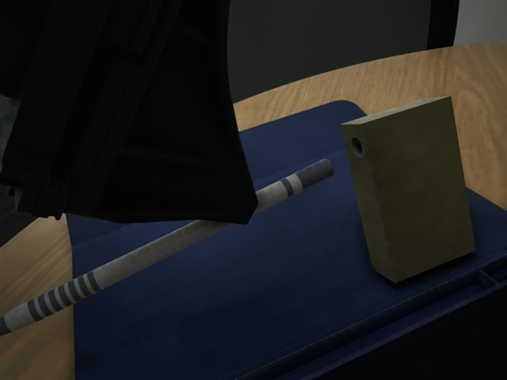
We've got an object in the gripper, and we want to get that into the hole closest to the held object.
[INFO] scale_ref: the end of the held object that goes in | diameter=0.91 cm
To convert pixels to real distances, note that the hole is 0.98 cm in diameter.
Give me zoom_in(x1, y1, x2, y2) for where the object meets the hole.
zoom_in(270, 110, 380, 220)
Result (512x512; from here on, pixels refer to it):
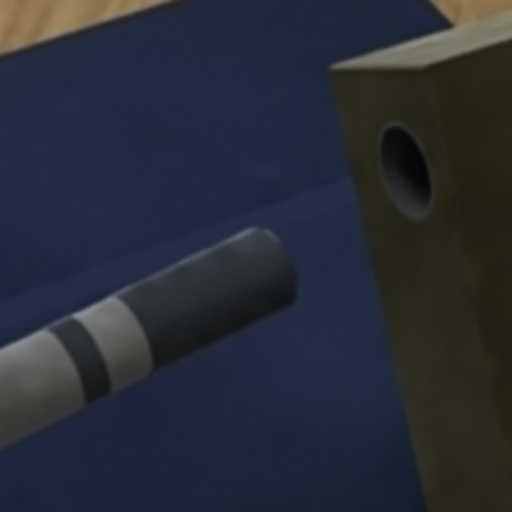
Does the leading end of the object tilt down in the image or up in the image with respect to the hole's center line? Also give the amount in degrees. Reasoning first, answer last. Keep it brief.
Leading end at (276, 264)
20 mm back along its center line: (112, 344)
If it were straight, that would be at (101, 322)
The difference has a component of 24.1 px down in the image
At about 9.8 px/mm, that's 24.1 / 9.8 = 2.5 mm
Its rear end leans asin(2.5 / 20) = 7° that way, so its leading end points up in the image
Final answer: Up, 7°
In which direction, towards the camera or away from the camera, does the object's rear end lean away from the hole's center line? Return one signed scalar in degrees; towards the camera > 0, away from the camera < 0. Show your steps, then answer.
Leading end at (276, 264)
20 mm back along its center line: (112, 344)
If it were straight, that would be at (101, 322)
The difference has a component of 2.7 px towards the camera
At about 2.92 px/mm, that's 2.7 / 2.92 = 0.9 mm
Its rear end leans asin(0.9 / 20) = 3° that way, so its leading end points away from the camera
Final answer: 3
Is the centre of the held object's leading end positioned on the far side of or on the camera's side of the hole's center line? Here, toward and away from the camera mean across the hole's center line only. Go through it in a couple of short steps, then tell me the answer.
Leading end at (276, 264), hole at (405, 171)
Gap along the axis ≈ 14.7 mm
Pushed straight in, it lands at (400, 223)
Its miss has a component of 20.3 px away from the camera
Scale that way ≈ 4.42 px/mm
Offset = 20.3 / 4.42 = 4.6 mm
Final answer: Far side
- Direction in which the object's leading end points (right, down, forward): [0.88, -0.42, 0.24]
